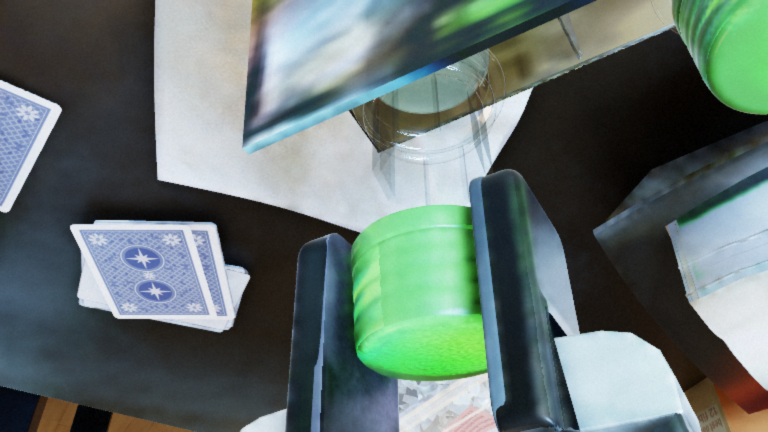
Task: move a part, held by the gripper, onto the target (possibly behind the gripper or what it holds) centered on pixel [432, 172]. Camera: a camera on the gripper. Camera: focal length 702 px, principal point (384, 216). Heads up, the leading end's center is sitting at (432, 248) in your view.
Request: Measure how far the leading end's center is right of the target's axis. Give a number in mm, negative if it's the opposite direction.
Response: -0.9

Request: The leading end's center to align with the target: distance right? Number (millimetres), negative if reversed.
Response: 0.9

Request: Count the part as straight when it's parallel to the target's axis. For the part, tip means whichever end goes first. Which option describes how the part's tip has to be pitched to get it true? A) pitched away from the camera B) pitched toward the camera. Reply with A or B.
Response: A

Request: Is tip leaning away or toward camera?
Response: toward

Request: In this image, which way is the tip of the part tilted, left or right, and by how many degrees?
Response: Left, 2 degrees

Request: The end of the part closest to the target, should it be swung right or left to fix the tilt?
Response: It should be swung right.

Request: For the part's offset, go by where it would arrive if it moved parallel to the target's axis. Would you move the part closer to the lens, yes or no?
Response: Yes

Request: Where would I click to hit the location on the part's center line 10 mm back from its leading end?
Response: (438, 306)

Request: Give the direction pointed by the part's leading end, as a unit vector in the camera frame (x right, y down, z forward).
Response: [-0.05, -0.84, 0.54]

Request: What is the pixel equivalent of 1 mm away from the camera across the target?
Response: 4.2

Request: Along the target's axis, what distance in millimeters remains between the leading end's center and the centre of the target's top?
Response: 15.2 mm

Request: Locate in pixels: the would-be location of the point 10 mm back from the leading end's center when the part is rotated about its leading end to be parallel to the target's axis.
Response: (436, 300)

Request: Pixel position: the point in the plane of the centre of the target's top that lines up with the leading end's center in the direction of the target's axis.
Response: (428, 179)
